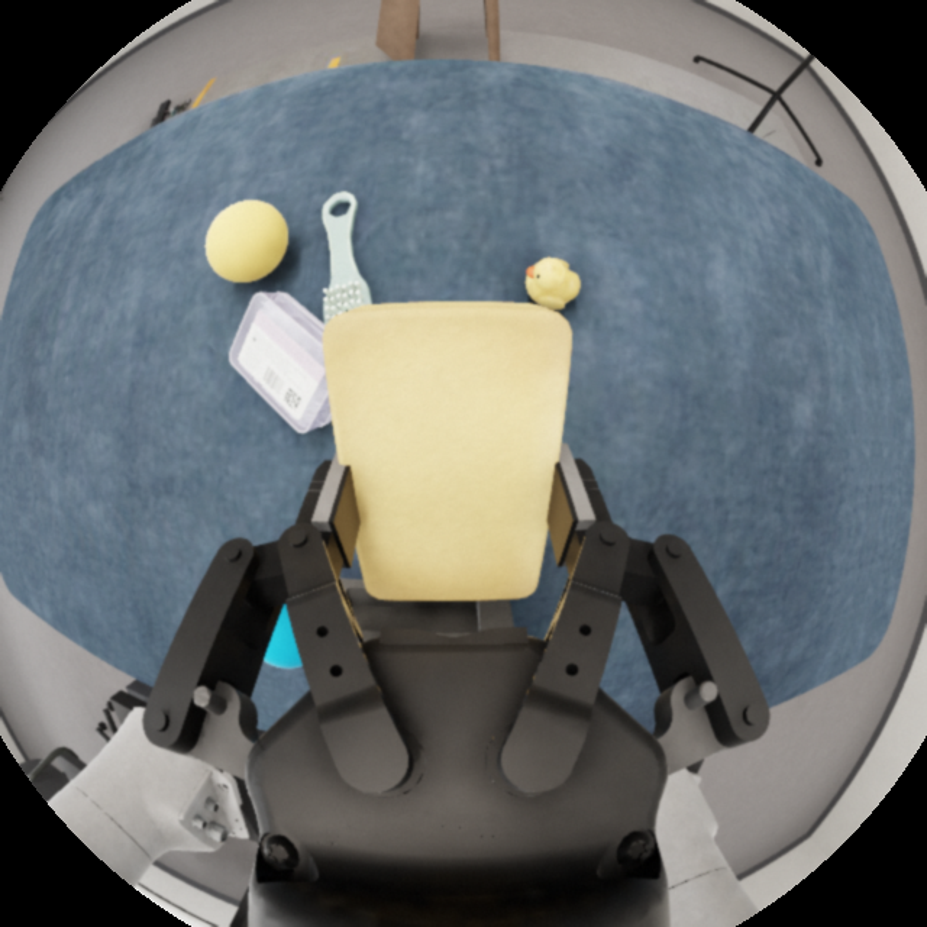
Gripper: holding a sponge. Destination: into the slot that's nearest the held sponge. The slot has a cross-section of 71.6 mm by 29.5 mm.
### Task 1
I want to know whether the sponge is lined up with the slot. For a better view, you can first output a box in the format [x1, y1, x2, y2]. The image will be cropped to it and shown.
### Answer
[150, 170, 710, 730]
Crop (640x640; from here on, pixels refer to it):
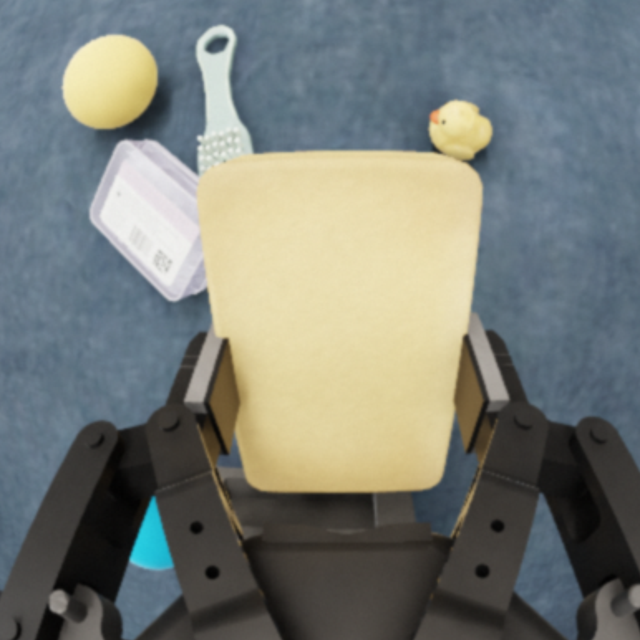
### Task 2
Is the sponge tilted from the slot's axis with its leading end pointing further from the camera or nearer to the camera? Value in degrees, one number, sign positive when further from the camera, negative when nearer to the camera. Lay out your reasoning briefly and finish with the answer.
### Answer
If it were straight, the sponge would be seen about 47° from end-on
It's seen about 43° from end-on
Its back end leans 47 - 43 = 4° nearer to the camera, so its leading end points further from the camera
Answer: 4
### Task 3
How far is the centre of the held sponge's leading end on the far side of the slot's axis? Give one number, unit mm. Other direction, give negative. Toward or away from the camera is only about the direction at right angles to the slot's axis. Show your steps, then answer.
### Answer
Leading end at x=344, y=467, slot at x=294, y=503
Gap along the axis ≈ 30.3 mm
Pushed straight in, it lands at x=345, y=517
Its miss has a component of 18.1 px nearer to the camera
Scale that way ≈ 1.7 px/mm
Offset = 18.1 / 1.7 = 10.6 mm
Answer: -10.6
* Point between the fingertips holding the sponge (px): x=346, y=338
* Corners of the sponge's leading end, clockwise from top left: x=266, y=442, x=422, y=441, x=432, y=491, x=256, y=493
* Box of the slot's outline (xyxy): [210, 477, 377, 529]
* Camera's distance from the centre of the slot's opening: 19.3 cm
